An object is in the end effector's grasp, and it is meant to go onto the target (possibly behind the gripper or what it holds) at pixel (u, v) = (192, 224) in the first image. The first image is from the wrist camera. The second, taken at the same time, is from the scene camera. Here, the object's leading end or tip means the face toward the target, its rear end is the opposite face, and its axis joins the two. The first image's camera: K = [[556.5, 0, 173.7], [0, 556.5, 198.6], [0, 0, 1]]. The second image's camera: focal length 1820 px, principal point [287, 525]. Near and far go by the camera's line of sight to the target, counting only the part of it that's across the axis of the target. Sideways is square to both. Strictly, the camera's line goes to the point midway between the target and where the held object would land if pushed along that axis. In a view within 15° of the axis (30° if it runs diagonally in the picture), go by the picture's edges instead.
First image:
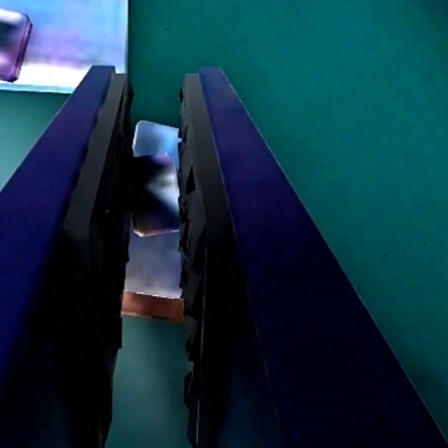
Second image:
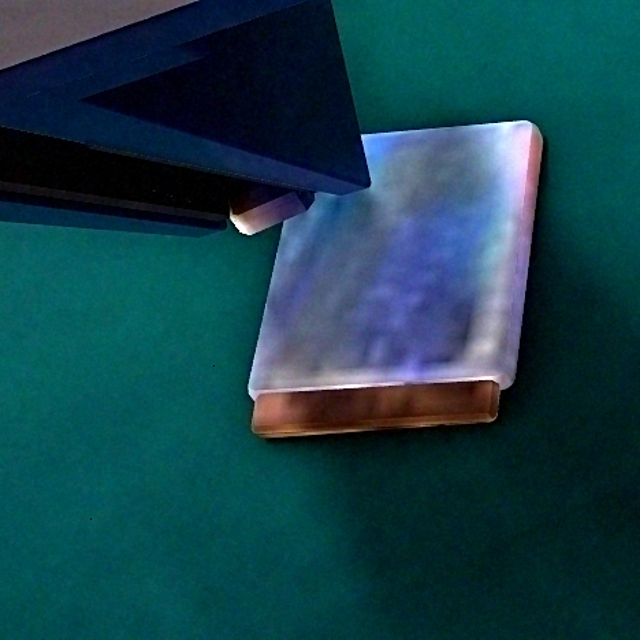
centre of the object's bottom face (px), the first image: [154, 195]
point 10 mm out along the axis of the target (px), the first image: [198, 221]
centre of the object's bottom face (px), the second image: [271, 176]
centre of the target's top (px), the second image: [389, 262]
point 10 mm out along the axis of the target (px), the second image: [355, 207]
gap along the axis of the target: 13.2 mm
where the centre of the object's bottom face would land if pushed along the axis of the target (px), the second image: [319, 248]
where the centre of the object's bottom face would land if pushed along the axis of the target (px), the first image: [152, 203]

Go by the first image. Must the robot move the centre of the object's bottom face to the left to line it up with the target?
no

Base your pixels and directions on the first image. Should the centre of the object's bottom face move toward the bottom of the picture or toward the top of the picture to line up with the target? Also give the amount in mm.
down, 4.3 mm

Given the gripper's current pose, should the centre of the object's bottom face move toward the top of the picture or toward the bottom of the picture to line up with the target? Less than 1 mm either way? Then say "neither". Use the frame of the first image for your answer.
down

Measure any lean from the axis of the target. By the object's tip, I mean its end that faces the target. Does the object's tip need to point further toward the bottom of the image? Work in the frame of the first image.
No

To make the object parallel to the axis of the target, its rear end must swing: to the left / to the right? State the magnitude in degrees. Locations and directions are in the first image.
right, 2 degrees

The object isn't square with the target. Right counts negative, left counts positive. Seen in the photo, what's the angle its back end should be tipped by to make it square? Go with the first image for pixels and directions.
-2°

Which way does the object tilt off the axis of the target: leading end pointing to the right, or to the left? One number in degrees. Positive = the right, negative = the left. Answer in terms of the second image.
+1

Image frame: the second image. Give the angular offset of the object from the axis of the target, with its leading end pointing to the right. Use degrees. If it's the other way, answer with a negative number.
+1
